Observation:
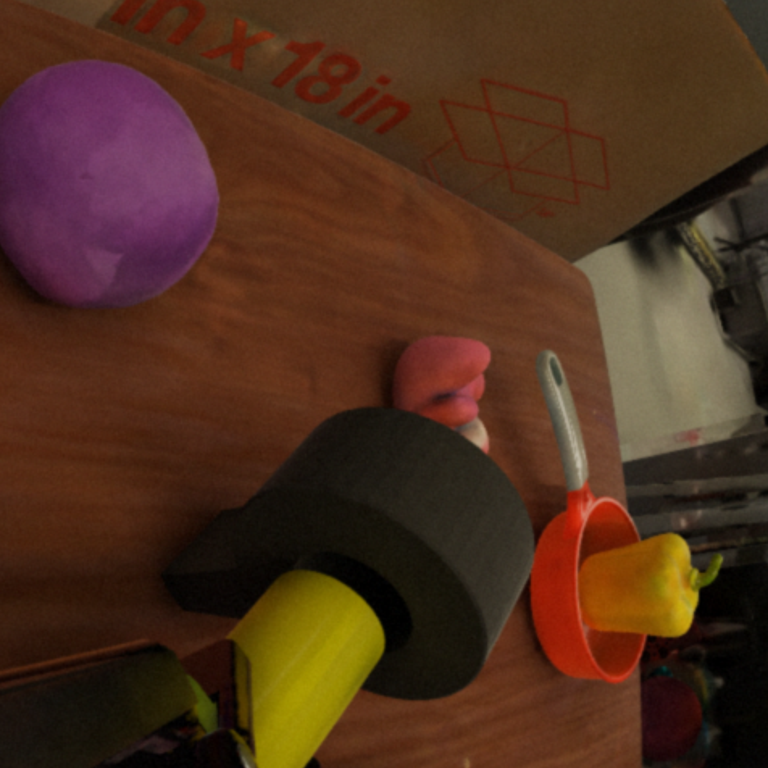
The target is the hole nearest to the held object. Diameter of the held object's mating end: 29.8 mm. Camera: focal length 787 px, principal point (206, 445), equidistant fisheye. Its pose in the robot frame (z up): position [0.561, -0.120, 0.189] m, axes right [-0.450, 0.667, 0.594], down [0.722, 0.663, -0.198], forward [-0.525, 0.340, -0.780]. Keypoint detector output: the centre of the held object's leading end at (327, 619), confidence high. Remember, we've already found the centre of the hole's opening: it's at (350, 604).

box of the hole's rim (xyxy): [292, 551, 412, 652]
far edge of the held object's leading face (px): (306, 648)
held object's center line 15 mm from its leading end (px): (292, 665)
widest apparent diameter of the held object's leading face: 130 px
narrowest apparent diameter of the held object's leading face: 75 px
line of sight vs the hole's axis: 56°
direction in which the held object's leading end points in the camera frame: [0.58, -0.52, 0.63]
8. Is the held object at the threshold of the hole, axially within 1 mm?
no
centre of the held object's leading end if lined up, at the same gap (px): (339, 619)
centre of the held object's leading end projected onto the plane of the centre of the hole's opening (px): (338, 604)
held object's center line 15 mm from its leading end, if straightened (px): (292, 666)
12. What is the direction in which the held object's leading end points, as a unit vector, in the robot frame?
[-0.97, 0.25, -0.04]
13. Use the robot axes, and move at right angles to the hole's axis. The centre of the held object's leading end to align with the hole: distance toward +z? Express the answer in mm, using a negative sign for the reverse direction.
4
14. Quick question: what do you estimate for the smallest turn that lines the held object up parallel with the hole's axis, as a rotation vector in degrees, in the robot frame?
[1, 2, 2]
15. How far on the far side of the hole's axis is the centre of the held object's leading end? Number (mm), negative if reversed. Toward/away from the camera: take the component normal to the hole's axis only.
3
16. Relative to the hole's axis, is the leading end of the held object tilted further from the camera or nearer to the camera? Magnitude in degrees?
further, 3°
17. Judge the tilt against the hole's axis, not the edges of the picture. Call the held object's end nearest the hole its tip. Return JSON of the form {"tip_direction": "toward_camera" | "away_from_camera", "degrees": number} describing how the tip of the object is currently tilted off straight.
{"tip_direction": "away_from_camera", "degrees": 3}
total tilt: 3°
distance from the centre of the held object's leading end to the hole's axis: 4 mm
